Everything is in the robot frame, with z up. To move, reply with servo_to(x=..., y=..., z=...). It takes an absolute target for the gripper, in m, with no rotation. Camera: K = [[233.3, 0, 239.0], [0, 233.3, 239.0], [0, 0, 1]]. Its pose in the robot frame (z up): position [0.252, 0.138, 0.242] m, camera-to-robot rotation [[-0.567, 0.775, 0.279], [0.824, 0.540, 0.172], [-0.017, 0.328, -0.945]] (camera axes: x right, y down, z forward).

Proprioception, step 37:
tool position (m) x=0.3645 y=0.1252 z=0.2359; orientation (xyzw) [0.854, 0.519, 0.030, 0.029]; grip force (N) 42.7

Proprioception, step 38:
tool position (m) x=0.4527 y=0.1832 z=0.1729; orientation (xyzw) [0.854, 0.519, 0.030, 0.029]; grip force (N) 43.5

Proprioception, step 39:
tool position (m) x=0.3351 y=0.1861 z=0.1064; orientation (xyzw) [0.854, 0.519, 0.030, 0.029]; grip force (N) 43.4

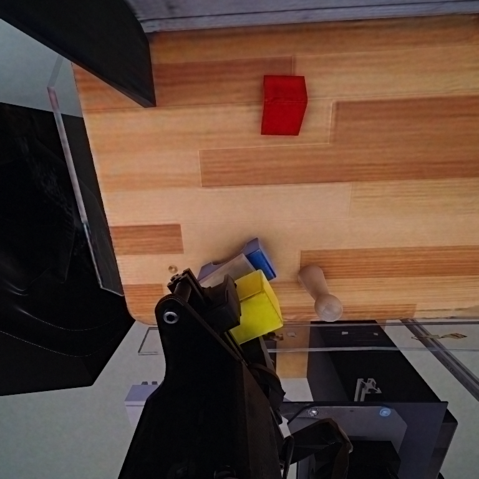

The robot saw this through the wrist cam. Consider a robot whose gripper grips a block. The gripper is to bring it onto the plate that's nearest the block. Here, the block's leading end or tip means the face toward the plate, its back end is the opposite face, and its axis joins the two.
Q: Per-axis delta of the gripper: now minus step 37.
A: x=-0.0294 y=0.0609 z=-0.1295
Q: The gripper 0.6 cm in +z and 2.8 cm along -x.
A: servo_to(x=0.3071, y=0.1861, z=0.1124)
